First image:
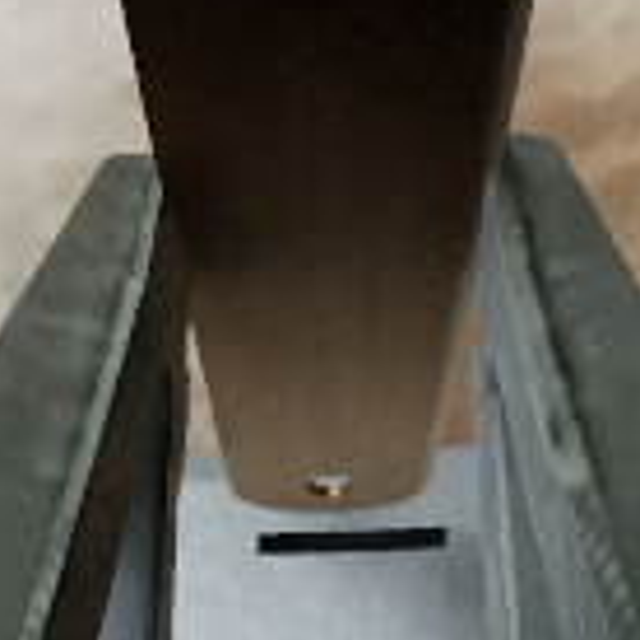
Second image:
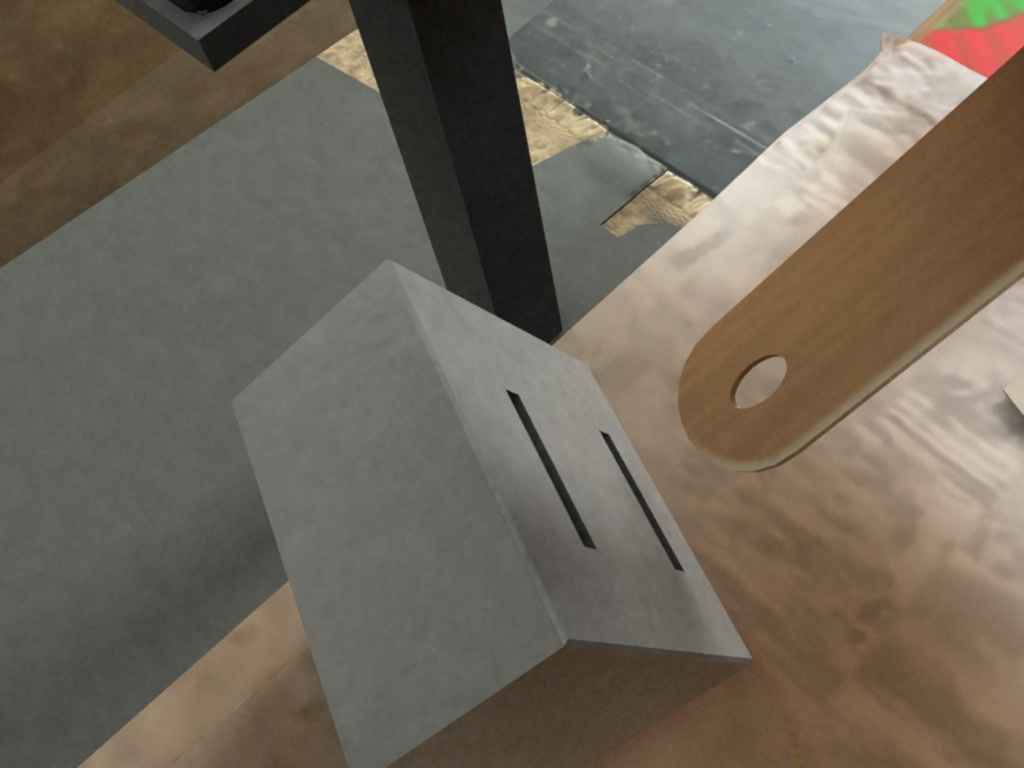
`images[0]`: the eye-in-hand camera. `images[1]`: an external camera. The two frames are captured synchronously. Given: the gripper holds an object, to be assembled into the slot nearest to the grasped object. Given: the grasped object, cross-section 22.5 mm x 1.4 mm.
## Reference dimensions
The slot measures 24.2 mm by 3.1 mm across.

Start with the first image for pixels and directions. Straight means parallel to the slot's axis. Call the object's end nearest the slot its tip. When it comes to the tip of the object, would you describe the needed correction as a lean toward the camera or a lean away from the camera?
Toward

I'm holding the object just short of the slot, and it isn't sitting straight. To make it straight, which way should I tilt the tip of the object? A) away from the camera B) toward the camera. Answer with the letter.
B

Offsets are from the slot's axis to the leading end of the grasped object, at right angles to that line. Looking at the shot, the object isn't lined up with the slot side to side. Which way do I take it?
Right
